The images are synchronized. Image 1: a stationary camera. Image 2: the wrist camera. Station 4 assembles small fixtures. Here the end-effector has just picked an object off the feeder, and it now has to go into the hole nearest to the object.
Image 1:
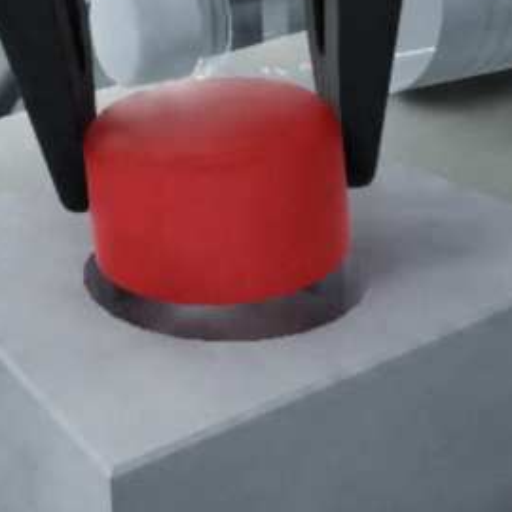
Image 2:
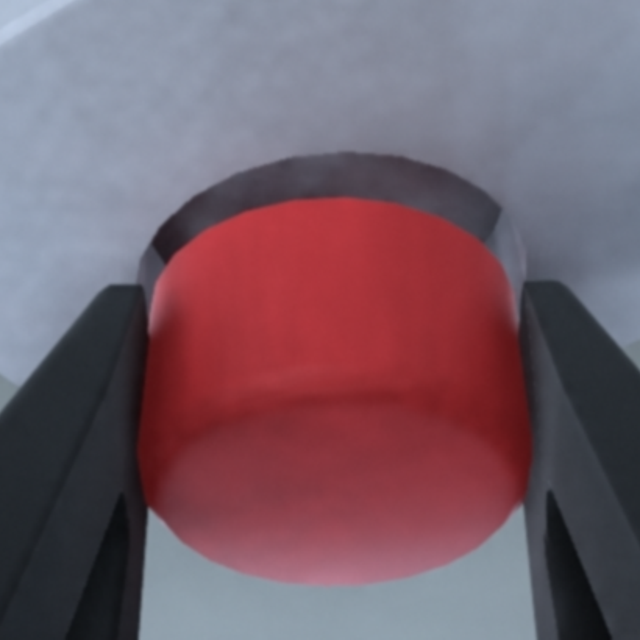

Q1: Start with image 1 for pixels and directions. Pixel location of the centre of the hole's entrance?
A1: (223, 267)
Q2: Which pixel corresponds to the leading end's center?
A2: (220, 239)
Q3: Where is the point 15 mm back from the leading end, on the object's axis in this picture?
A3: (208, 119)
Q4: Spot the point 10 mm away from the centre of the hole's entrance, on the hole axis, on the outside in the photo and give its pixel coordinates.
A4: (220, 187)
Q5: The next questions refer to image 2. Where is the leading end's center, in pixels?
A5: (333, 316)
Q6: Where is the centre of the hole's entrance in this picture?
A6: (332, 288)
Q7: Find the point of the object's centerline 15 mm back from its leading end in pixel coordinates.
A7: (335, 488)
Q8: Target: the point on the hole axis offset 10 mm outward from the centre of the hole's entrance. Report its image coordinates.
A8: (341, 391)
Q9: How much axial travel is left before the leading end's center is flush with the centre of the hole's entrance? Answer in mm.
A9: 3.3 mm
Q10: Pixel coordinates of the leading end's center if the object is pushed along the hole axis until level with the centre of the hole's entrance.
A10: (330, 284)
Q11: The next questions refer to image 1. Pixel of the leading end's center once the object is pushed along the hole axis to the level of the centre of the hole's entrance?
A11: (221, 265)
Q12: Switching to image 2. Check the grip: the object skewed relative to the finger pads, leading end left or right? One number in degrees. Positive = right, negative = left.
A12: -0.2
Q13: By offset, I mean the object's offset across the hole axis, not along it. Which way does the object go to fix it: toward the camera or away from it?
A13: Away from the camera, 0.6 mm.
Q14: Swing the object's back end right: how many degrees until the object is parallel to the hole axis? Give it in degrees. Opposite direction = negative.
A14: 3.5
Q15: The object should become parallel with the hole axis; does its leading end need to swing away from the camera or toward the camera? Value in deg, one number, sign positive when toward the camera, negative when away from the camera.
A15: -1.4
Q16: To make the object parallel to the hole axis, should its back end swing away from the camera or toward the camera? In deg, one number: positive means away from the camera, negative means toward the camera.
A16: -1.4
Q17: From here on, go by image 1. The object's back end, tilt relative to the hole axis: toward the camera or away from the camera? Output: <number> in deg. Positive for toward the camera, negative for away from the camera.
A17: 1.7
